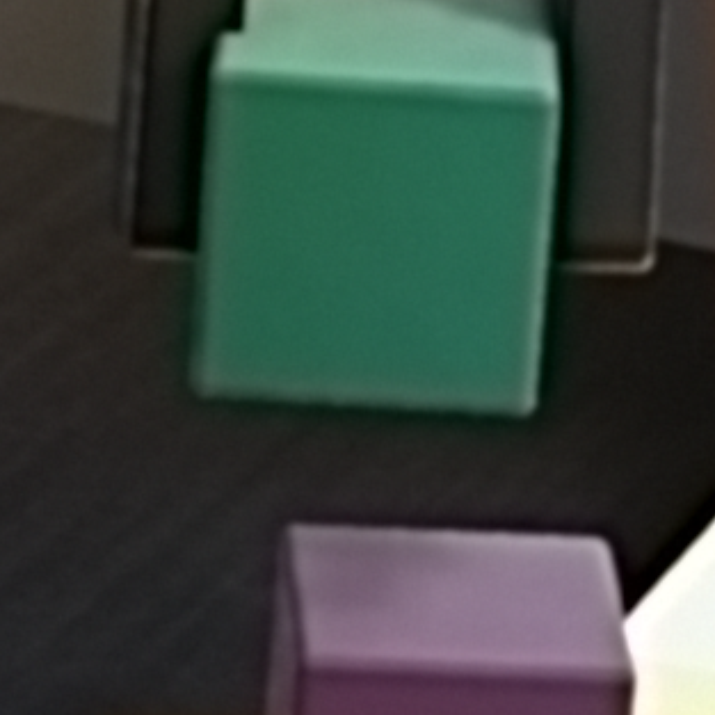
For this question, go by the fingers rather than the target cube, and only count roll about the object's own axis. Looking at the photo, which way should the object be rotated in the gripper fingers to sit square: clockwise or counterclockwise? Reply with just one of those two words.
counterclockwise
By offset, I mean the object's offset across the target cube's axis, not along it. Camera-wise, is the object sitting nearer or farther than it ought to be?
farther
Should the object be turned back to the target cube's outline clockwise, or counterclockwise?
counterclockwise
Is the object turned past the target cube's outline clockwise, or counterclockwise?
clockwise
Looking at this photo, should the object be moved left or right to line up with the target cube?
It should be moved right.
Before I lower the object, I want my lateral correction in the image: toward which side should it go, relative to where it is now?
The right.
